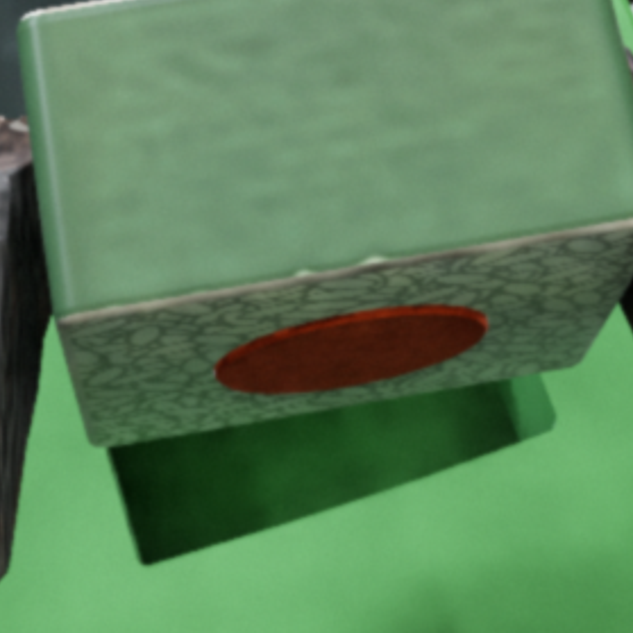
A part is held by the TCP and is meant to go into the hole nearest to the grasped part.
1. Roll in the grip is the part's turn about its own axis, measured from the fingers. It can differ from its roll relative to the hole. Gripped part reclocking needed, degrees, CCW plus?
-5°

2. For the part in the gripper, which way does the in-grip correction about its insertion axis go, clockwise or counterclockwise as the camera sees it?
clockwise

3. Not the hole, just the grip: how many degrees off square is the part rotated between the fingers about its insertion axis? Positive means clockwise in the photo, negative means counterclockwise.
-5°

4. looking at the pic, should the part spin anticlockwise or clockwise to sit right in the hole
anticlockwise

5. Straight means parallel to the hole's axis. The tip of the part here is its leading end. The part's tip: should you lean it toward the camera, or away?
toward

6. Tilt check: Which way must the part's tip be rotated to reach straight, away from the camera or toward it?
The tip must be rotated 4° toward the camera.
